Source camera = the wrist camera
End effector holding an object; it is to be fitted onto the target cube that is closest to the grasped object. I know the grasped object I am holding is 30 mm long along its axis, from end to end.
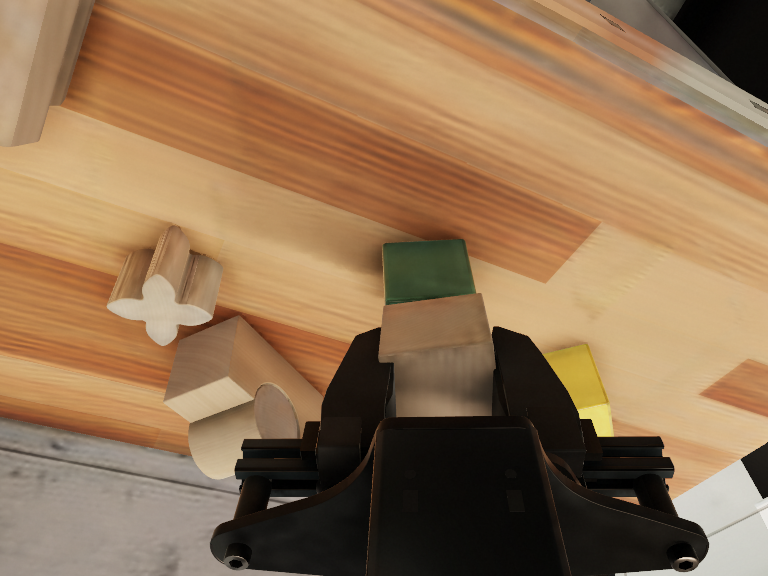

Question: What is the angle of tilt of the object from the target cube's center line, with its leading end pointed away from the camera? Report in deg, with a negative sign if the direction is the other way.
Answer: 19

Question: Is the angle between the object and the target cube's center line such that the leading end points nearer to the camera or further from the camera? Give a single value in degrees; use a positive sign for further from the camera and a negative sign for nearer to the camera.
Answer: 19

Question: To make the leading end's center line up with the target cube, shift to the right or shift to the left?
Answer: Left

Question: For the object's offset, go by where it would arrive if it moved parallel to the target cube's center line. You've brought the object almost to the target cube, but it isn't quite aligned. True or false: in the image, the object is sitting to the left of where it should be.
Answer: False

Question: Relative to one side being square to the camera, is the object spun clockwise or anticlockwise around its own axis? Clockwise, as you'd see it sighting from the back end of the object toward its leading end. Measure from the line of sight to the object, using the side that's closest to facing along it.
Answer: Anticlockwise

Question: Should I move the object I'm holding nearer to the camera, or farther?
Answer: I should move it farther.

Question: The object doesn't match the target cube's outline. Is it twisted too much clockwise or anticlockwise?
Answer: anticlockwise

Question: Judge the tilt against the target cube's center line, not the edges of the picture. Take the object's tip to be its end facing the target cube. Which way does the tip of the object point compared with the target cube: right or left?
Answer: Right

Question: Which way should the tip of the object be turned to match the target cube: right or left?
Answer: Left

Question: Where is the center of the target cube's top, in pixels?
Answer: (430, 329)

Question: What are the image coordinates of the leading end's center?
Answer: (438, 339)

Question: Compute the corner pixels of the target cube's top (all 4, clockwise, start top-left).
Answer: (385, 300), (478, 295), (471, 356), (387, 360)

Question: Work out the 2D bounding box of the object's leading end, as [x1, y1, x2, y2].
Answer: [383, 291, 491, 384]

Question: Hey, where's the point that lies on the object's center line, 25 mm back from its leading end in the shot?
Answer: (441, 385)

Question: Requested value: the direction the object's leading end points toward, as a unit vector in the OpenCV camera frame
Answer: [0.05, -0.42, 0.91]

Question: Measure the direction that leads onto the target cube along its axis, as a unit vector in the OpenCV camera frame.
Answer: [-0.04, -0.69, 0.72]

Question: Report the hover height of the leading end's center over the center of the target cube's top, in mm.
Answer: 8.8 mm

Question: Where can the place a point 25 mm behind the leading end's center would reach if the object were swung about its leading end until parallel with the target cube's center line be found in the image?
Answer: (447, 407)

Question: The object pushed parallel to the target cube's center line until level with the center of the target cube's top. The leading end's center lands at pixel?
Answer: (435, 318)
